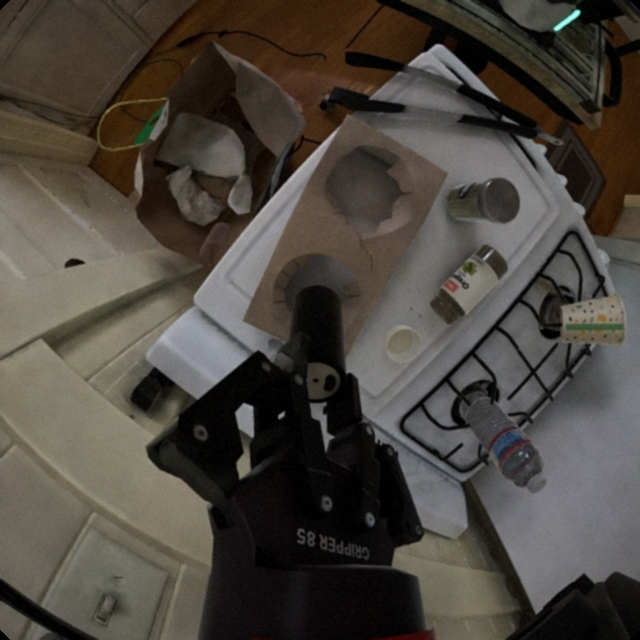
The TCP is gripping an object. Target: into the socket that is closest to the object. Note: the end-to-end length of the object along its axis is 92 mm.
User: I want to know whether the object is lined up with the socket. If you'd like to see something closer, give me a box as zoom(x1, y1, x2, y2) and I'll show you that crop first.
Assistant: zoom(210, 210, 420, 420)
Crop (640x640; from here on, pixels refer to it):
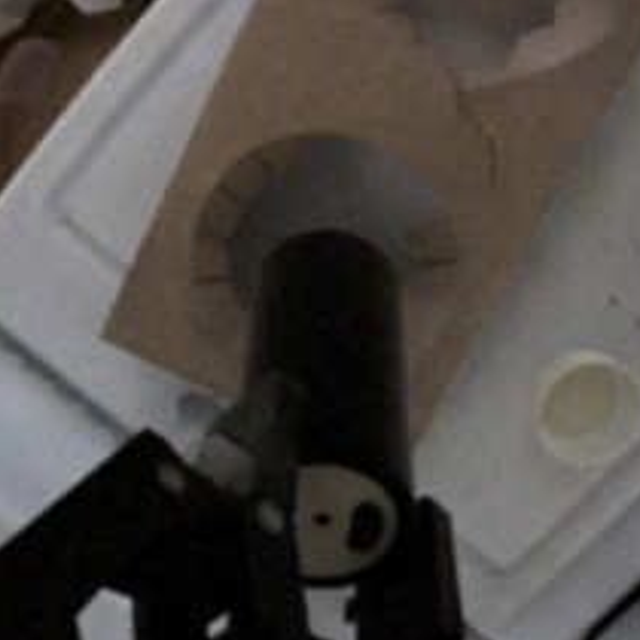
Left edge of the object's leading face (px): (253, 294)

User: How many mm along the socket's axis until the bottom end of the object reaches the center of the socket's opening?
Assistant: Can't tell exactly when looking along the axis: roughly 8 to 37 mm. A side view would help.

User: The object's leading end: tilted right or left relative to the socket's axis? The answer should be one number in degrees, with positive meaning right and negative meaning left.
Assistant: 1.7
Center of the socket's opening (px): (326, 268)
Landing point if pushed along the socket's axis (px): (326, 271)

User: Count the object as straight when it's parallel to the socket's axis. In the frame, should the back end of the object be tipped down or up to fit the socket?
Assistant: up
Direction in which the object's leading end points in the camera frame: [0.01, -0.52, 0.86]
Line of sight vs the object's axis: 28.7°
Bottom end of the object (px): (327, 294)
